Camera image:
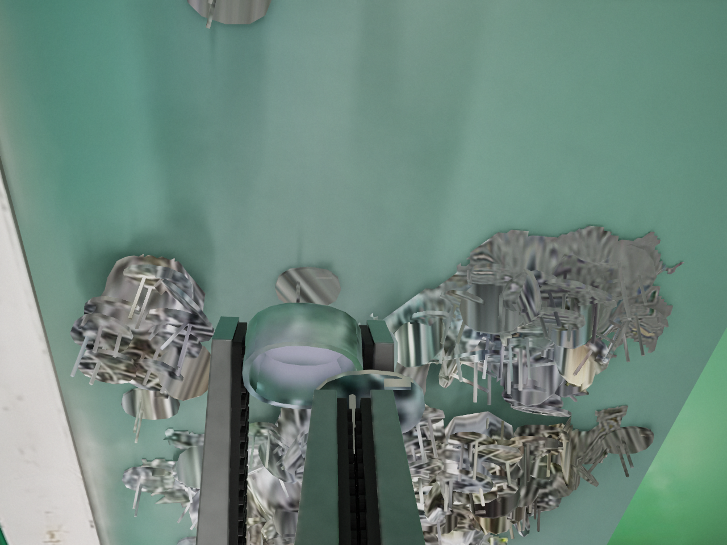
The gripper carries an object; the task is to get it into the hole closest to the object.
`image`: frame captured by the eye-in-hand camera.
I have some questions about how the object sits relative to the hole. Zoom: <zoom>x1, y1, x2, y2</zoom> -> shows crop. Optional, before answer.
<zoom>210, 175, 580, 545</zoom>
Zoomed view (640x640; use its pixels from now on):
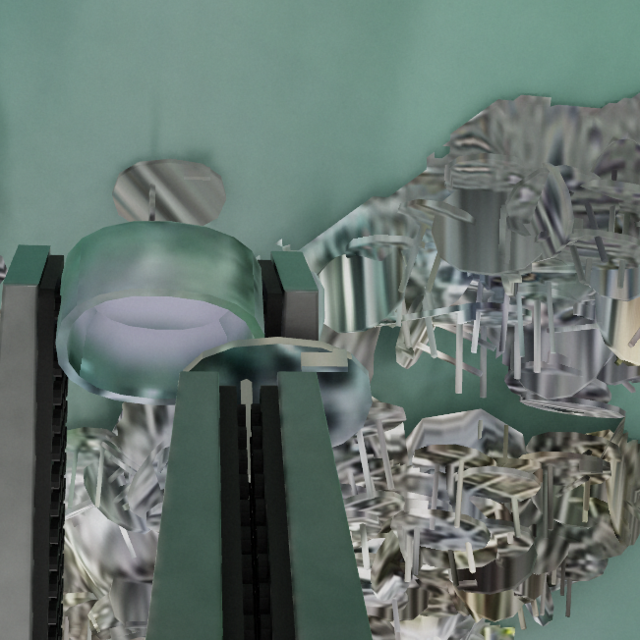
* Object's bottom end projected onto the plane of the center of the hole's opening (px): (270, 334)
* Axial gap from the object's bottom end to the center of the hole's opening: 9.9 mm

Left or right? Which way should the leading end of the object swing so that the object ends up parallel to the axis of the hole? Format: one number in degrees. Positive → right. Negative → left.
-1
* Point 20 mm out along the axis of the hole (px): (158, 478)
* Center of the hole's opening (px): (160, 349)

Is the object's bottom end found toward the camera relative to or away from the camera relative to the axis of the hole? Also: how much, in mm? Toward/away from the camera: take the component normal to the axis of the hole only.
Toward, 2.5 mm

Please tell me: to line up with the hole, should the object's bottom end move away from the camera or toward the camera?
Away
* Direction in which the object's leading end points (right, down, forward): [-0.03, -0.61, 0.79]

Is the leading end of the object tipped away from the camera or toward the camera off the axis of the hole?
Away

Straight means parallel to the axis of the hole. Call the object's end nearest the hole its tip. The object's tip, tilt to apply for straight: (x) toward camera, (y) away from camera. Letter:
x
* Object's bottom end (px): (274, 395)

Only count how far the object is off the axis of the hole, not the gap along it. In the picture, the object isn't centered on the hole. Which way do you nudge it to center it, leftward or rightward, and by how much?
Leftward, 14.3 mm
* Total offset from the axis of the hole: 14.5 mm
